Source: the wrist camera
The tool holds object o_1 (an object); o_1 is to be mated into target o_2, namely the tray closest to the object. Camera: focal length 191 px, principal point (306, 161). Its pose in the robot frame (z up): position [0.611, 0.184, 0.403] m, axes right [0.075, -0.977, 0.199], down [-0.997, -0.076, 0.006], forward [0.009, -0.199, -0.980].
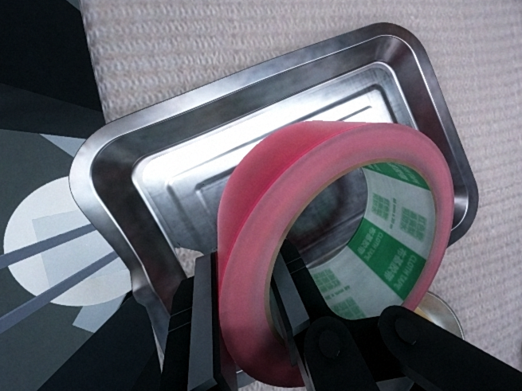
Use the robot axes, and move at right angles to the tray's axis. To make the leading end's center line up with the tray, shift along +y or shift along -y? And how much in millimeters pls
8.3 mm -y
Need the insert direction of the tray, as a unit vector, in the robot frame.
[0.00, 0.00, -1.00]
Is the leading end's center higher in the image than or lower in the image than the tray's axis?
Lower
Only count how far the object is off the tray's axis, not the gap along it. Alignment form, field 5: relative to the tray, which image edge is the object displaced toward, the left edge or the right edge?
Left edge
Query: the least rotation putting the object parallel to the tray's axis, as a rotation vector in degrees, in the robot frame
[-15, 11, 0]
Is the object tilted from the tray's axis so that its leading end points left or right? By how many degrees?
13.7 degrees left
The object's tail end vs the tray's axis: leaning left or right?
Right
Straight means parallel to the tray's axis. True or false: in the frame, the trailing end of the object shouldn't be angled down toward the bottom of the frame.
True
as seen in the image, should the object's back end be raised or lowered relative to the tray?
it should be raised.
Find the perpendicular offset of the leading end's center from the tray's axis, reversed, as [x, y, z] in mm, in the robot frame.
[8.2, -8.3, 0.0]
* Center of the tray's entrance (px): (318, 190)
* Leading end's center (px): (315, 210)
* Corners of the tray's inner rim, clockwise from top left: (76, 155), (404, 27), (476, 212), (214, 387)
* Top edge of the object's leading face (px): (324, 120)
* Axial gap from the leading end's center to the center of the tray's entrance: 25.6 mm
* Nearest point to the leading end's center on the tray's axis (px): (329, 196)
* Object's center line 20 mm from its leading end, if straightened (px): (325, 221)
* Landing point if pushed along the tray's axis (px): (306, 201)
